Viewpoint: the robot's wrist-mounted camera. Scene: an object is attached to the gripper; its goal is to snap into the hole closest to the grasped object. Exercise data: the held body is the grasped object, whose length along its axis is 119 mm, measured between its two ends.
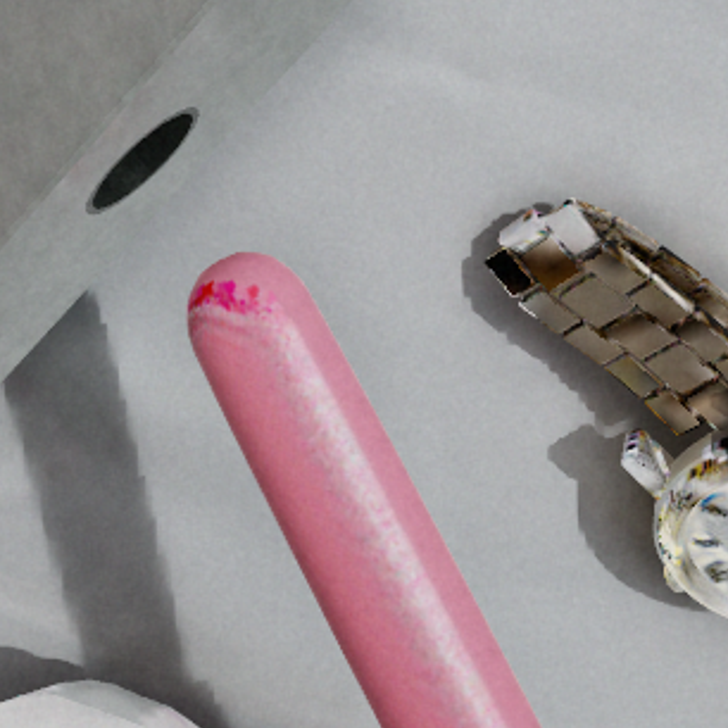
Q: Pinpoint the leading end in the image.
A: [218, 260]

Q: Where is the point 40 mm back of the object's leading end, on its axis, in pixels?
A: [421, 641]

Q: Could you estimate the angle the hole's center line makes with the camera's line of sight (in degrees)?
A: 74.8 deg

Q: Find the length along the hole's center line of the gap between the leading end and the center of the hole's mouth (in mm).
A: 13.1 mm

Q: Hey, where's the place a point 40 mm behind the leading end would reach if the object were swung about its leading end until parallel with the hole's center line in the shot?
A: [506, 579]

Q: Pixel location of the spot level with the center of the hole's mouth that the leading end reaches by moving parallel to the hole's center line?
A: [133, 164]

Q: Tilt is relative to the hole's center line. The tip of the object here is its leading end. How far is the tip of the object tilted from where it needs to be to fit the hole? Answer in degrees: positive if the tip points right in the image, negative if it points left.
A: +13.7°

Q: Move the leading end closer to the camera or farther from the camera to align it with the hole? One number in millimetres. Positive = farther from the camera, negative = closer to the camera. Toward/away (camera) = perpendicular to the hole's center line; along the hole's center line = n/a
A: 1.7

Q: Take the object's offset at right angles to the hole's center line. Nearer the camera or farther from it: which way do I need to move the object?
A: Farther from it.
